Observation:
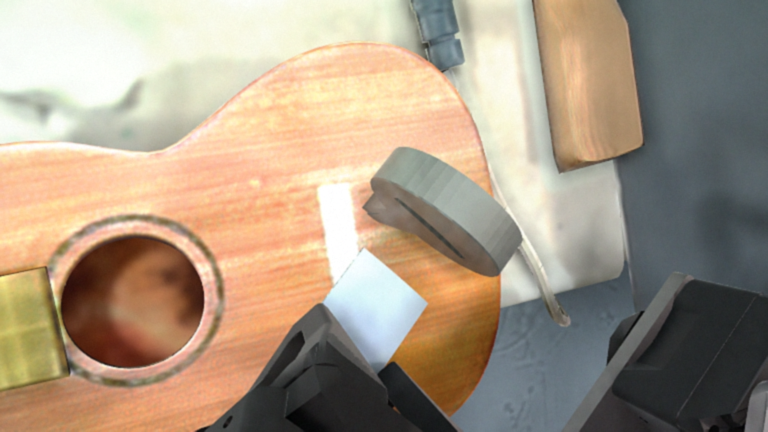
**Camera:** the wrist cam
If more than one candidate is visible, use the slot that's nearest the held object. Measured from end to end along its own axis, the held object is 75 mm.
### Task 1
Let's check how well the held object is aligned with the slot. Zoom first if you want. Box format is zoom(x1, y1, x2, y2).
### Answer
zoom(300, 150, 510, 360)
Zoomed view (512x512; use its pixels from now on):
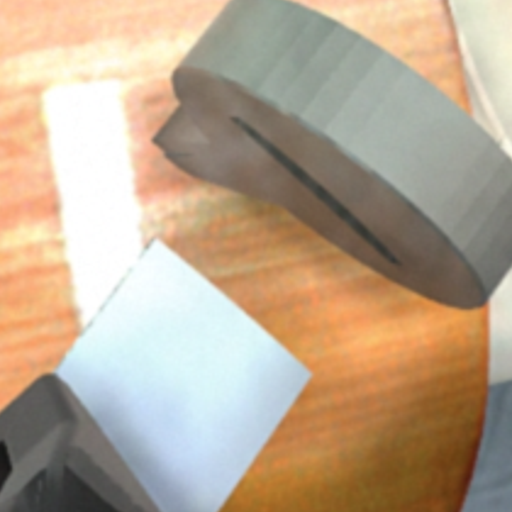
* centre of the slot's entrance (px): (322, 193)
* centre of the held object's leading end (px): (235, 307)
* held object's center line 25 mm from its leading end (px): (137, 442)
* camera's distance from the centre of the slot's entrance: 23.1 cm
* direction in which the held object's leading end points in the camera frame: [0.58, -0.77, 0.25]
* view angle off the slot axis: 78 degrees
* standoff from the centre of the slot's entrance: 23.5 mm
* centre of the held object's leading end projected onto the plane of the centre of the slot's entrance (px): (326, 187)
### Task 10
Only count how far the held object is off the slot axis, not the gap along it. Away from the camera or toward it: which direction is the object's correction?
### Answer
Away from the camera.
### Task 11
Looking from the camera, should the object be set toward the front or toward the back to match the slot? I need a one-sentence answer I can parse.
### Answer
It should be set toward the back.
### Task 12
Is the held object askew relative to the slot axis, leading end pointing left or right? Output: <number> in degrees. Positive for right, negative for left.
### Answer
-1
